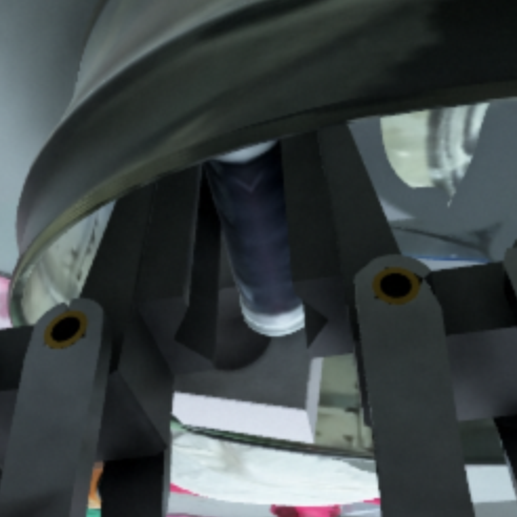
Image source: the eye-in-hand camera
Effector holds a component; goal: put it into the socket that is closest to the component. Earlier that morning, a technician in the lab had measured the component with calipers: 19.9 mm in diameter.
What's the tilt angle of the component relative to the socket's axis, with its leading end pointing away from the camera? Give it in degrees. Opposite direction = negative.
-18
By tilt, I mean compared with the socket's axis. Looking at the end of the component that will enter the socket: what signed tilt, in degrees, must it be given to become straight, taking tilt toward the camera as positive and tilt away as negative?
-18°
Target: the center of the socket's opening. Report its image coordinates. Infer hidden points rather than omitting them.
(230, 327)
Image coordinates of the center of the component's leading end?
(280, 306)
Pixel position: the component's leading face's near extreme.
(292, 334)
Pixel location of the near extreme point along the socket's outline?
(243, 368)
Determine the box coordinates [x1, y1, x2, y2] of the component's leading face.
[243, 278, 317, 337]
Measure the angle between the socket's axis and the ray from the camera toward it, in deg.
24
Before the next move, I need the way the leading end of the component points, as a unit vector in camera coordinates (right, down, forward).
[0.17, 0.81, 0.57]
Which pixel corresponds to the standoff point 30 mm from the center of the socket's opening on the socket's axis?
(207, 277)
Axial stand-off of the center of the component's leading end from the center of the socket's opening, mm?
5 mm
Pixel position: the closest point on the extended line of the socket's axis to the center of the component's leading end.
(227, 320)
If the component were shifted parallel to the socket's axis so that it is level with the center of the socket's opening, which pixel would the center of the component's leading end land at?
(281, 313)
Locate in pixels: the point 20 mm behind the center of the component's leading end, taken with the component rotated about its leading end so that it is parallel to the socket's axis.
(271, 271)
